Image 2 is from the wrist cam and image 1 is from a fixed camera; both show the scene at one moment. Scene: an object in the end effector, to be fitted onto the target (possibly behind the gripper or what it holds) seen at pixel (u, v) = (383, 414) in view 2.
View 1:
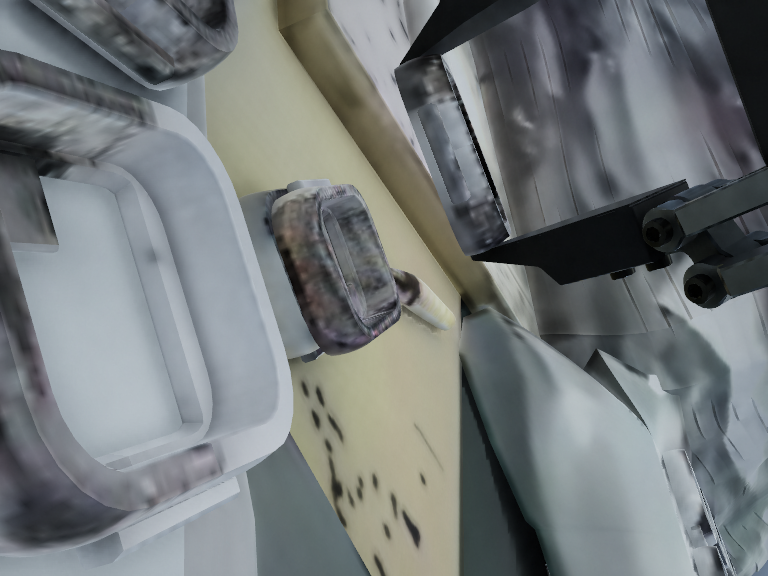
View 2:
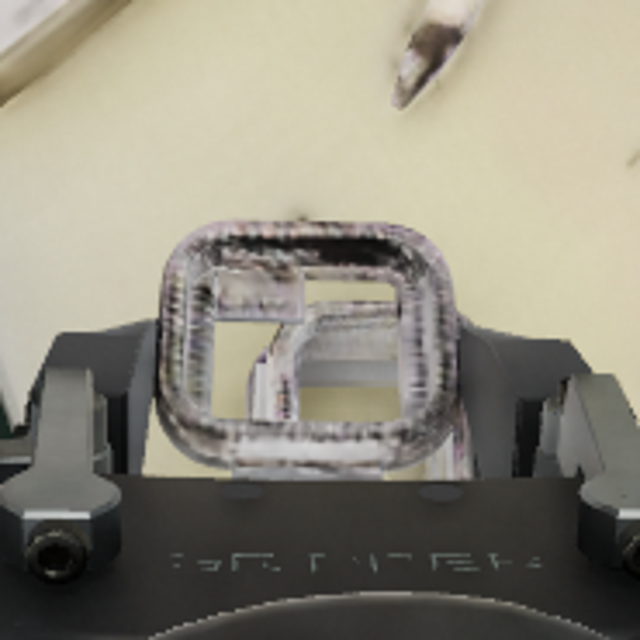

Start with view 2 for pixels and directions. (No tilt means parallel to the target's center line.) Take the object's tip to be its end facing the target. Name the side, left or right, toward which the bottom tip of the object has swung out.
right
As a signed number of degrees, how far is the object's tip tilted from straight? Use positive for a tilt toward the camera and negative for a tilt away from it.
+4.9°
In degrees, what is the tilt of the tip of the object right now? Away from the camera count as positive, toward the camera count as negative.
-4.9°
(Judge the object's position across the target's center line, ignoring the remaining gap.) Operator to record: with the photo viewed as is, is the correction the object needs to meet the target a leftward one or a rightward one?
Rightward
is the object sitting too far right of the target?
no
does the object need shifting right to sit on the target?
yes
